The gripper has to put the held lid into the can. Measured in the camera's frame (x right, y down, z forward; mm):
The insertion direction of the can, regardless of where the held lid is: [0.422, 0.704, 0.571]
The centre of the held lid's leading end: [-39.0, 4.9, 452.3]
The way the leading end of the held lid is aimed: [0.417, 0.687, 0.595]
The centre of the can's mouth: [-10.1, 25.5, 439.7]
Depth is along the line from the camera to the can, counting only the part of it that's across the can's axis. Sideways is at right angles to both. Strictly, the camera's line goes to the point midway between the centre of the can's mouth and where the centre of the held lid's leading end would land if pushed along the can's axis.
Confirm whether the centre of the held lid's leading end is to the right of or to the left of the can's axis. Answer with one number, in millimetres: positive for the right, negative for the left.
-12

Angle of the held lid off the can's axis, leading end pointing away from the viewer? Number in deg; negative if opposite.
2

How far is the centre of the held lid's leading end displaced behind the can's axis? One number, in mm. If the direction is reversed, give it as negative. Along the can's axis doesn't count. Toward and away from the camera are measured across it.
30
